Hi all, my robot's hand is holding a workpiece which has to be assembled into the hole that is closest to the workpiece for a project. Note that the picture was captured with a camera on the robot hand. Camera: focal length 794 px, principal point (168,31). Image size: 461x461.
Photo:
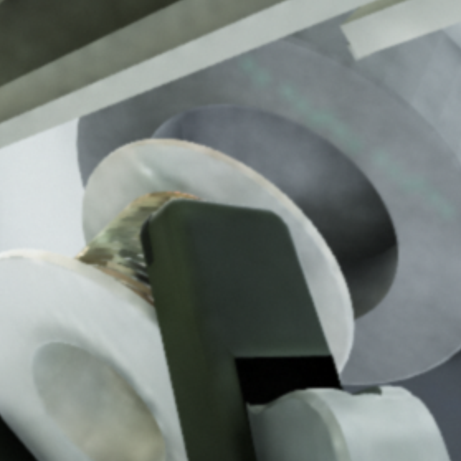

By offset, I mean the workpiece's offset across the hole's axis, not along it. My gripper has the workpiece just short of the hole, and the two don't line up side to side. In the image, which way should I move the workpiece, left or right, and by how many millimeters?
Right, 3 mm
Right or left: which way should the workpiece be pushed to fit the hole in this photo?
It should be pushed to the right.
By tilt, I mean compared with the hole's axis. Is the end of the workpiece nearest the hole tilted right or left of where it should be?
right
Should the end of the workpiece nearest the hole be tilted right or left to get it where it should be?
left
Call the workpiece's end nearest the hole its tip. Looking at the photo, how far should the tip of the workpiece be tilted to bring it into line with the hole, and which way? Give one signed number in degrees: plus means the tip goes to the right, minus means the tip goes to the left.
-6°
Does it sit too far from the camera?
No.
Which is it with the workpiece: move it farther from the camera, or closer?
Move it farther from the camera, 5 mm.
